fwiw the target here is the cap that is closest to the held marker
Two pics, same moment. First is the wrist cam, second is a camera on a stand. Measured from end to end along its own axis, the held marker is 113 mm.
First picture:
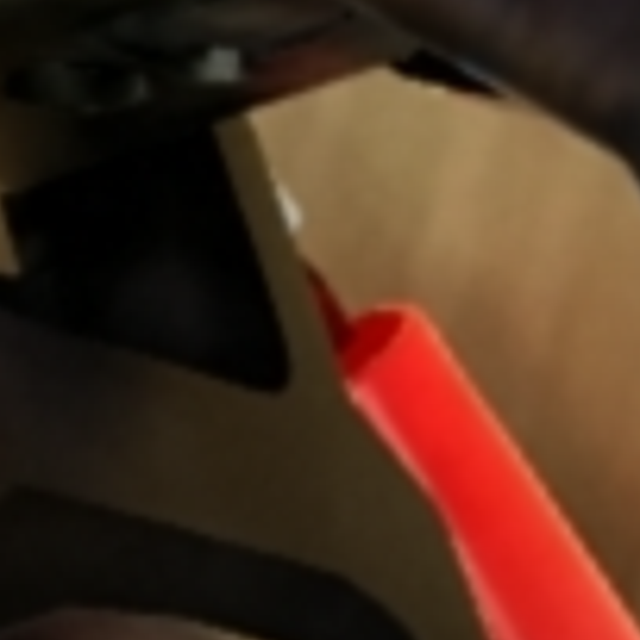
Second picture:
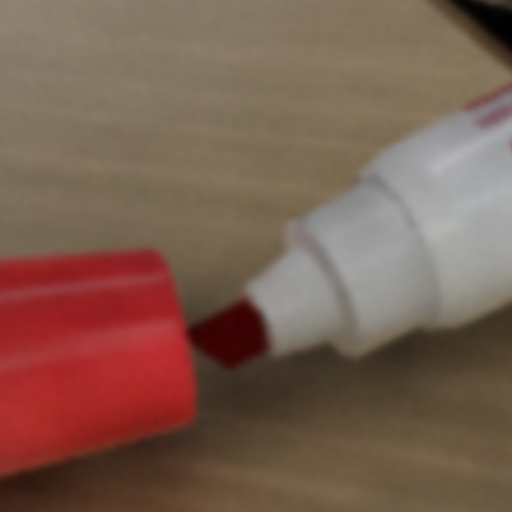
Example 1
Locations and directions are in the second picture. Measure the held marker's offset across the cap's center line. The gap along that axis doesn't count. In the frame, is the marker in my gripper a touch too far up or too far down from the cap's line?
down

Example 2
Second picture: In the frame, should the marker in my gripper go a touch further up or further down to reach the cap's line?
up

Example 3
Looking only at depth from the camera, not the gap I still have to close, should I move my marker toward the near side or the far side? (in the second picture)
Toward the far side.

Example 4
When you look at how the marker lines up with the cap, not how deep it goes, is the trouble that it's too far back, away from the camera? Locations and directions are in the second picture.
No

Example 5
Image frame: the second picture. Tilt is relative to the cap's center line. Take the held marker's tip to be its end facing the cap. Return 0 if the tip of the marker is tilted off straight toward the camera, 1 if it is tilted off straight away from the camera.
0

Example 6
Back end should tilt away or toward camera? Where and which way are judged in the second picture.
toward

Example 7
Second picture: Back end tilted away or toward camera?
away

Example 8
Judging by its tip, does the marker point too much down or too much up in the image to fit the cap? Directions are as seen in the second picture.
down

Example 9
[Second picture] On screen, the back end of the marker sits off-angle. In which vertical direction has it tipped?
Up
